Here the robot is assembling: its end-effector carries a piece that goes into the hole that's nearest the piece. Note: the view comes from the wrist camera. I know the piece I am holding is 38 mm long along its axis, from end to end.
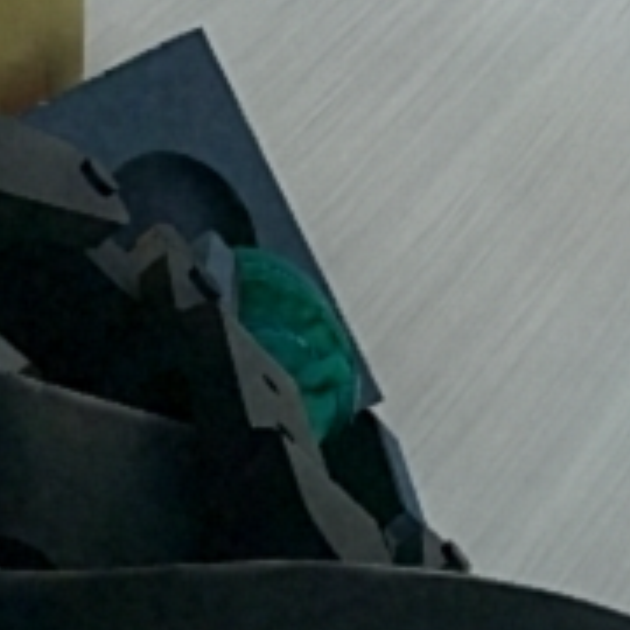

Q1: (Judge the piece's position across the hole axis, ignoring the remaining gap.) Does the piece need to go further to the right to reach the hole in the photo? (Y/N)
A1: N
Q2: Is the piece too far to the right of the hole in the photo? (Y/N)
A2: Y
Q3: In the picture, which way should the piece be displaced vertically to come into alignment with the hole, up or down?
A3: Up
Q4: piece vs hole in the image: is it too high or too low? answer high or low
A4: low
